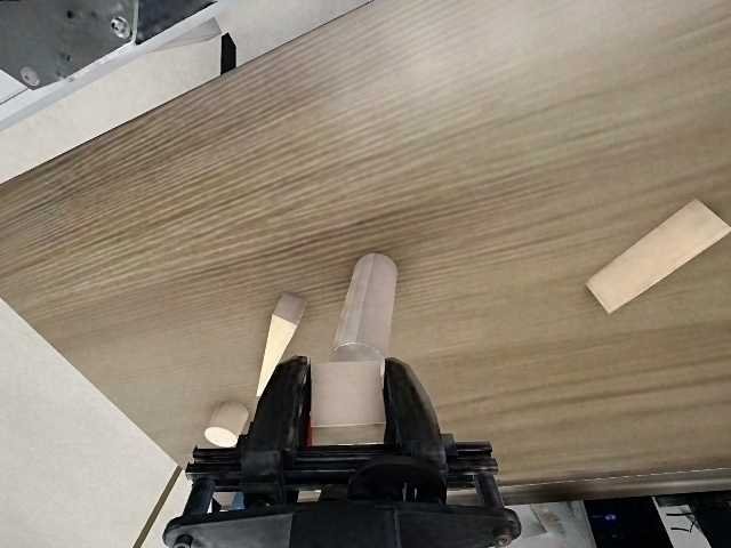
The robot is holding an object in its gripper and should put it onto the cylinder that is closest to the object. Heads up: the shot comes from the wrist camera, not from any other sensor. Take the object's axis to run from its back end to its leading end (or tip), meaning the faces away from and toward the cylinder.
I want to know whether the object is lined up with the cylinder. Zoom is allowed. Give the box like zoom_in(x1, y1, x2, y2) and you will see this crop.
zoom_in(280, 310, 460, 490)
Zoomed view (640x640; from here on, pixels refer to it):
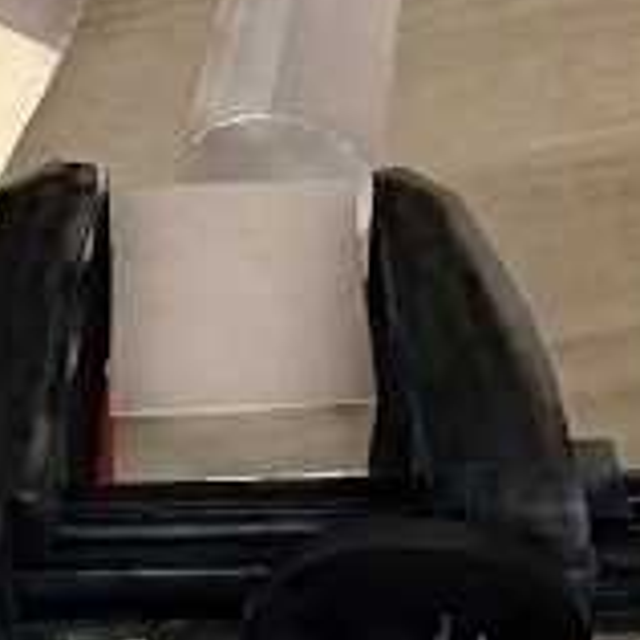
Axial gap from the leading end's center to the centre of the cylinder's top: 23.3 mm
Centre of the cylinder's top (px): (275, 194)
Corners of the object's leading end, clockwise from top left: (111, 184), (353, 176), (320, 427), (125, 437)
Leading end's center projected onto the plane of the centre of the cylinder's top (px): (256, 192)

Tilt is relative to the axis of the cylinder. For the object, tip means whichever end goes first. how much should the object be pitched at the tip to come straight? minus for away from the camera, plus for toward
-7°

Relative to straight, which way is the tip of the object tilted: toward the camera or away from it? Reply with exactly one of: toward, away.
toward
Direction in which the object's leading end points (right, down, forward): [-0.08, -0.67, 0.73]

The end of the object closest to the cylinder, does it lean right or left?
It leans left.

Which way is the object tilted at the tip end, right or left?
Left
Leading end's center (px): (228, 319)

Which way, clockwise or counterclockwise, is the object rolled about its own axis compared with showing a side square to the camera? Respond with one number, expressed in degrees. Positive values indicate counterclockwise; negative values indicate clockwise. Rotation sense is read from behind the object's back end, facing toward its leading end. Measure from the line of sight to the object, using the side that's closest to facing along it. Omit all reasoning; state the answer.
-3
